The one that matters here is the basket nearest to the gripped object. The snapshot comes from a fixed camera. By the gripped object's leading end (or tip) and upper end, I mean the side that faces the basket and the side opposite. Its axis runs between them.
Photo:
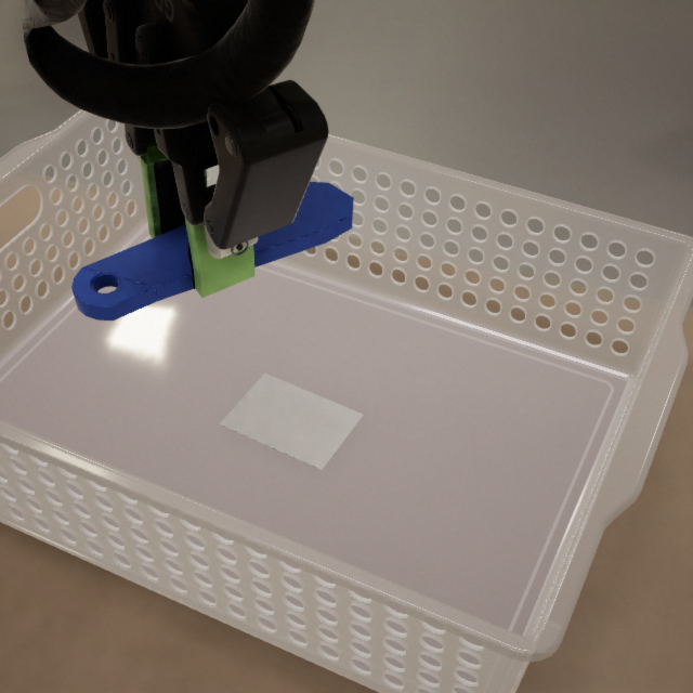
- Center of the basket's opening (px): (276, 288)
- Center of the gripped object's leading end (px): (220, 256)
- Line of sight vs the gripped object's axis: 47°
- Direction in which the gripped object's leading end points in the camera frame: [-0.01, 0.67, 0.74]
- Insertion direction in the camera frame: [-0.02, 0.73, 0.68]
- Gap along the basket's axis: 10.5 mm
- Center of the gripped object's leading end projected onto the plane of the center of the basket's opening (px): (222, 278)
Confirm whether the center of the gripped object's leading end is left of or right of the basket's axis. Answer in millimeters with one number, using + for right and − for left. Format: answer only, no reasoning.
-20.5
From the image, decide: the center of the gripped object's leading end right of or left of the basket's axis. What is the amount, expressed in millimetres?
20.5 mm left
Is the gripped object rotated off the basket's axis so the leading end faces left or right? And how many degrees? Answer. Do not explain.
1° right
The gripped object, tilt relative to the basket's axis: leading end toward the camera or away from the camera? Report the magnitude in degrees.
5° away
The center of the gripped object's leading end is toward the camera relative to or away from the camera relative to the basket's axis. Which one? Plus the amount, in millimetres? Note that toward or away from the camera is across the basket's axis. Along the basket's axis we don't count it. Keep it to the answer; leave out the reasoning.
7.8 mm away
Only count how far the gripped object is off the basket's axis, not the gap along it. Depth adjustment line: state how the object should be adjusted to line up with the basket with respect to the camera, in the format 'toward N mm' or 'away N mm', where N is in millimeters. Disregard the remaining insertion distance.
toward 7.8 mm
